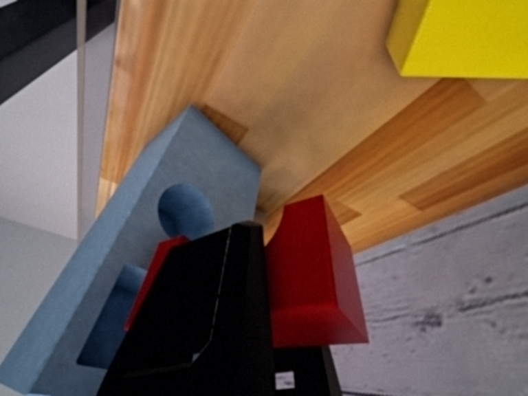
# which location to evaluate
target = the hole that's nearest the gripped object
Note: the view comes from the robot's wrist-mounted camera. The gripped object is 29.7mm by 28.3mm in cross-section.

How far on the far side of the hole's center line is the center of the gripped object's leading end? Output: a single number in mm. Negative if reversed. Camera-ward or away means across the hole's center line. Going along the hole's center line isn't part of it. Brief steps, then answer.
Leading end at (175, 296), hole at (147, 320)
Gap along the axis ≈ 10.8 mm
Pushed straight in, it lands at (159, 299)
Its miss has a component of 11.3 px away from the camera
Scale that way ≈ 2.66 px/mm
Offset = 11.3 / 2.66 = 4.2 mm
Answer: 4.2

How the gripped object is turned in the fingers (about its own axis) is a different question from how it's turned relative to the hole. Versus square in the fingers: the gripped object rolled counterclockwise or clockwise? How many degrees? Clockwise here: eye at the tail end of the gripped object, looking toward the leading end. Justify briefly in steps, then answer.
Across its leading end, its midline runs from (161, 341) to (186, 260)
Square in the fingers, that would run from (163, 342) to (185, 259)
So it's rolled about 2° clockwise
Answer: 2 degrees clockwise

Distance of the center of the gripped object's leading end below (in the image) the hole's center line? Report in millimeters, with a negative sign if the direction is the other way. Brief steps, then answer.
Leading end at (175, 296), hole at (147, 320)
Gap along the axis ≈ 10.8 mm
Pushed straight in, it lands at (159, 299)
Its miss has a component of 19.0 px up in the image
Scale that way ≈ 2.96 px/mm
Offset = 19.0 / 2.96 = 6.4 mm
Answer: -6.4

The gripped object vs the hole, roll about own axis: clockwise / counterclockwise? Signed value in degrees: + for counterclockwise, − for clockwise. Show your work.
Across its leading end, its midline runs from (161, 341) to (186, 260)
Matched to the hole, that would run from (162, 341) to (186, 259)
So it's rolled about 1° clockwise
Answer: -1

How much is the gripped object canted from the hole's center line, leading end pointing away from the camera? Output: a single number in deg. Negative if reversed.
-12

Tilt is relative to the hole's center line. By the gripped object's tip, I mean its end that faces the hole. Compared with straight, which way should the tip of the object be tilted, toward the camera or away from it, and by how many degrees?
Away from the camera, 12°

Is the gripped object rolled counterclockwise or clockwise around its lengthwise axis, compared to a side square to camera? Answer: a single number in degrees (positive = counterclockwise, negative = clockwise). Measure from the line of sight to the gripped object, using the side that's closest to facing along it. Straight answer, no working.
-27
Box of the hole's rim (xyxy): [74, 261, 196, 380]
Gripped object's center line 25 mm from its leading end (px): (234, 286)
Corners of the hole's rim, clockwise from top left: (125, 261), (196, 291), (170, 380), (74, 364)
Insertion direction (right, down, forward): [-0.76, 0.33, 0.56]
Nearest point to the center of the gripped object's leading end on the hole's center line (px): (164, 318)
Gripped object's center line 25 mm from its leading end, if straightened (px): (223, 287)
